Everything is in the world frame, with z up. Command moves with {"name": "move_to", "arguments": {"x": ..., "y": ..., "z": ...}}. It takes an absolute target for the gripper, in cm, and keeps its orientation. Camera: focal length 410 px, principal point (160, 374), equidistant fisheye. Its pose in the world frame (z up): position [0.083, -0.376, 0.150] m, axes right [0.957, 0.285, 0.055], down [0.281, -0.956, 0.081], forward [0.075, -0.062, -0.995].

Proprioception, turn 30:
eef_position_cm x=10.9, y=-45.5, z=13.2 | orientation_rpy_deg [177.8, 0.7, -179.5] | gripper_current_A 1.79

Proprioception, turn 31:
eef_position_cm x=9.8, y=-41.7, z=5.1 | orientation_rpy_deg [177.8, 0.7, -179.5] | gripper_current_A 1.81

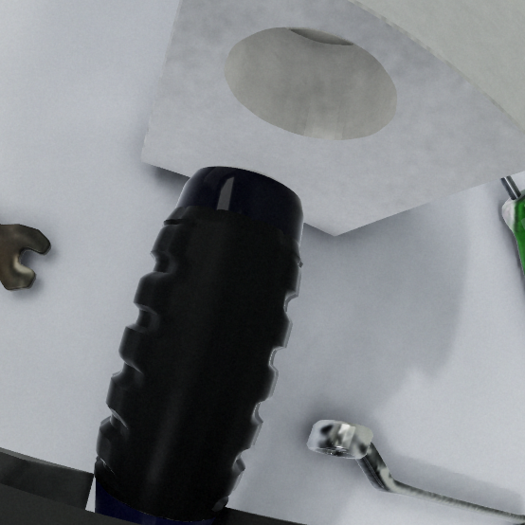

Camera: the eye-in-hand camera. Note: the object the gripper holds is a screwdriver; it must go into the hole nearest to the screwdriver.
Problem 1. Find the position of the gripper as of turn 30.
x=10.9, y=-45.5, z=13.2
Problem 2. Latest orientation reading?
[177.8, 0.7, -179.5]
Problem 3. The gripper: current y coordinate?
-41.7
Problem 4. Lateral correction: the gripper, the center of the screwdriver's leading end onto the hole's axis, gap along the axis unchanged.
{"name": "move_to", "arguments": {"x": 10.4, "y": -41.7, "z": 6.3}}
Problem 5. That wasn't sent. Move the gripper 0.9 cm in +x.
{"name": "move_to", "arguments": {"x": 10.7, "y": -41.7, "z": 5.1}}
